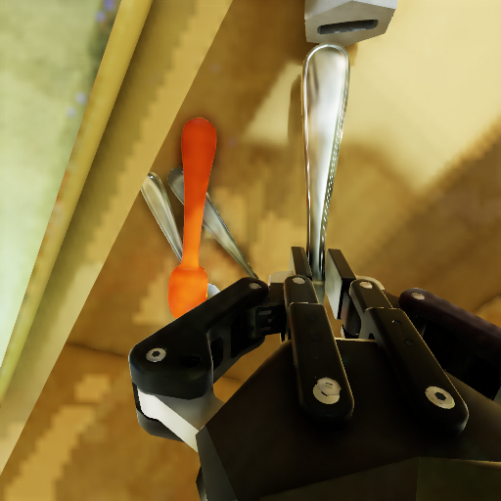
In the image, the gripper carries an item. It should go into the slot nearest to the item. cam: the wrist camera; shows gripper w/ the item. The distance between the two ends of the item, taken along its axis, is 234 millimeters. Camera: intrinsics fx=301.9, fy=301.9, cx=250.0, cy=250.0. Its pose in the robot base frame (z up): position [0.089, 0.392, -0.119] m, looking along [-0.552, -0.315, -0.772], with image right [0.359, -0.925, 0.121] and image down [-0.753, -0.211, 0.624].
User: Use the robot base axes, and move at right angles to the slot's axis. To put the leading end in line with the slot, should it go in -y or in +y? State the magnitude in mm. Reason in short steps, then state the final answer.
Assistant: Move right ≈ 8.2 mm, along [0.45, -0.83, 0.33]
Move away from the camera ≈ -7.0 mm, along [-0.28, -0.48, -0.83]
y: 8.2 × -0.83 + -7.0 × -0.48 = -3.4 mm
Answer: -y, 3.4 mm
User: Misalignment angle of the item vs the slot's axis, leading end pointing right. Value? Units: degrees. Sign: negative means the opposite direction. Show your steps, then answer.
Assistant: Leading end at (327, 44)
50 mm back along its center line: (321, 155)
If it were straight, that would be at (322, 155)
The difference has a component of 1.5 px left
At about 2.02 px/mm, that's 1.5 / 2.02 = 0.7 mm
Its back end leans asin(0.7 / 50) = 1° that way, so its leading end points right
Answer: 1
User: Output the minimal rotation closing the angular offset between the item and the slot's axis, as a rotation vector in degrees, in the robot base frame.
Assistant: [0, 0, 1]
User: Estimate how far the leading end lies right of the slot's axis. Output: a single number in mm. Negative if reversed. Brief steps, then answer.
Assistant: Leading end at (327, 44), slot at (346, 27)
Gap along the axis ≈ 3.2 mm
Pushed straight in, it lands at (327, 36)
Its miss has a component of 18.9 px left
Scale that way ≈ 2.3 px/mm
Offset = 18.9 / 2.3 = 8.2 mm
Answer: -8.2
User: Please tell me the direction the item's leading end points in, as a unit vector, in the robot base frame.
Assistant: [0.86, 0.27, -0.44]
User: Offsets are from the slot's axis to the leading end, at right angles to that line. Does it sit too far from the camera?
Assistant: Yes.
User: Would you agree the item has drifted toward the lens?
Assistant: No
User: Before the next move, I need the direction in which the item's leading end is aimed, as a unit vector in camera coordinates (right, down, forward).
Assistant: [0.01, -0.98, -0.22]
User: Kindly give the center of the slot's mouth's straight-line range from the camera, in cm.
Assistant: 17.1 cm
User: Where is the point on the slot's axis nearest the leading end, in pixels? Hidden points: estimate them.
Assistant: (346, 35)
